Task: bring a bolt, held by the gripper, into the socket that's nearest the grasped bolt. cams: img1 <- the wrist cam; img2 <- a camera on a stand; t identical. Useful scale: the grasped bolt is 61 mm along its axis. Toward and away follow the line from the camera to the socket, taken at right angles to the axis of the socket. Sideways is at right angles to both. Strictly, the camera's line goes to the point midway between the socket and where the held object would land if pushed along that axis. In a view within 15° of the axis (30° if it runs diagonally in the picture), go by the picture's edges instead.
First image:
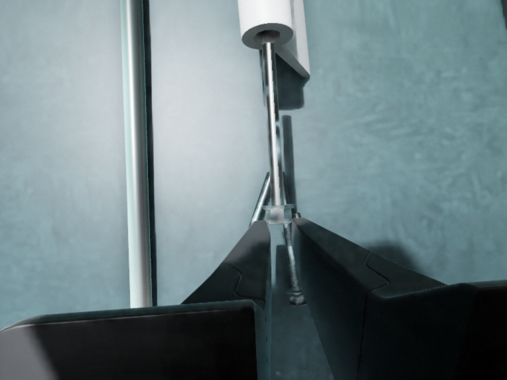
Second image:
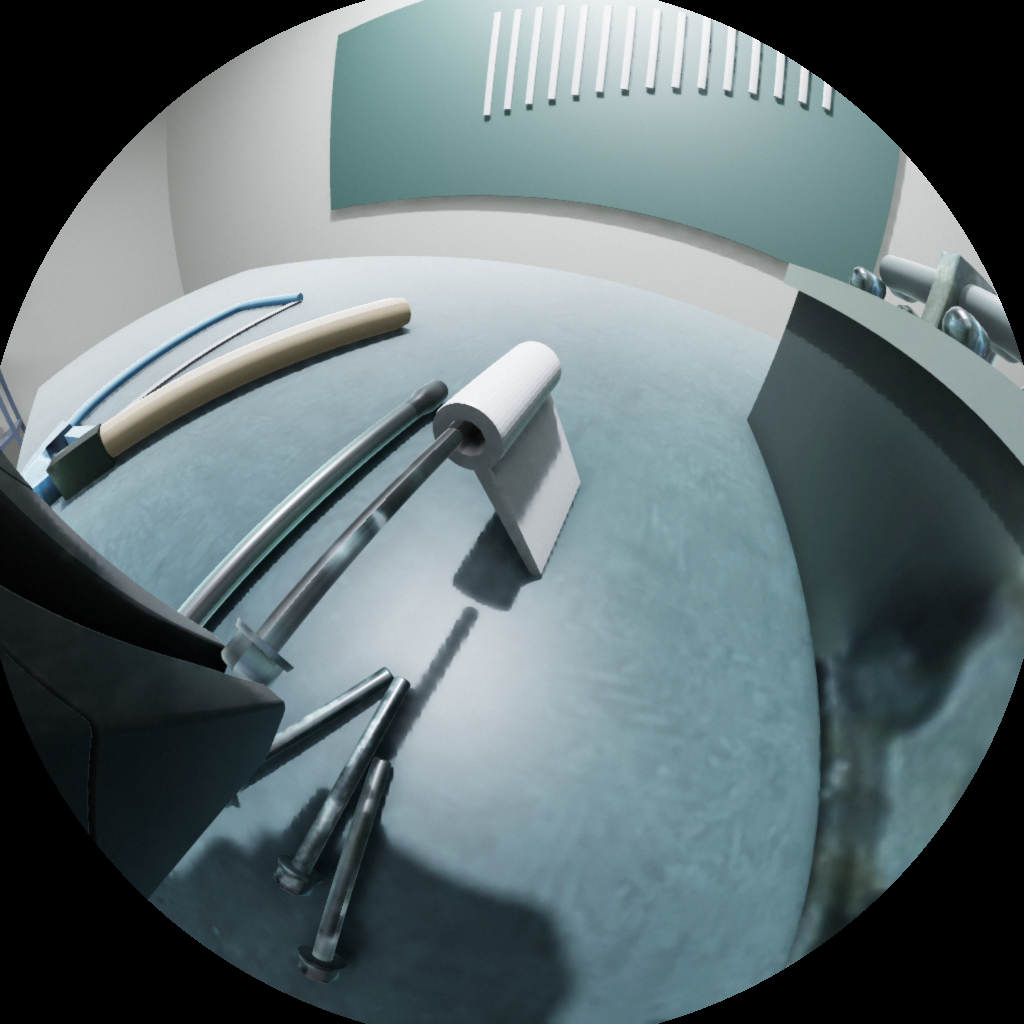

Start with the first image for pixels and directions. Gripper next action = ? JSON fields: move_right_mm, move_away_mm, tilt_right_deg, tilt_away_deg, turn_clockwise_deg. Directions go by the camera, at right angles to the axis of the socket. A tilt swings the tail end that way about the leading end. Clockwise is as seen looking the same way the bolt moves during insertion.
{"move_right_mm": 0.0, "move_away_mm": 3.2, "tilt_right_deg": 2, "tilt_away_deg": 0, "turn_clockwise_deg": 0}
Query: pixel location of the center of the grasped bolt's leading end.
(268,44)
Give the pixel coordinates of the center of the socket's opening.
(267,37)
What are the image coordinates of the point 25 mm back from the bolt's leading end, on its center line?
(272,117)
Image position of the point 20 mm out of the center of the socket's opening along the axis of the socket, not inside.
(272,94)
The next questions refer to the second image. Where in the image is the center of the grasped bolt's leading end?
(455,435)
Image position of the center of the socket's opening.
(466,438)
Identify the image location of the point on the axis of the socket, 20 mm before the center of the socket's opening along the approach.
(417,492)
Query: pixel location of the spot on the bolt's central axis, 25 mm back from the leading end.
(382,509)
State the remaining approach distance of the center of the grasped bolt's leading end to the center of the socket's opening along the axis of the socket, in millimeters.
4.0 mm
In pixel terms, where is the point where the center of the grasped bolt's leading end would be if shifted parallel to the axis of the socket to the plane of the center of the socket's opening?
(464,426)
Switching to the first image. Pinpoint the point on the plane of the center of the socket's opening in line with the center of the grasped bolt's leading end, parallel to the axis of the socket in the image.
(266,32)
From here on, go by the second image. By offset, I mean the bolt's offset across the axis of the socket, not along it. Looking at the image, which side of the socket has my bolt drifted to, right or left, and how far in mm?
Left, 2.1 mm
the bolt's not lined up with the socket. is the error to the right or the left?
to the left
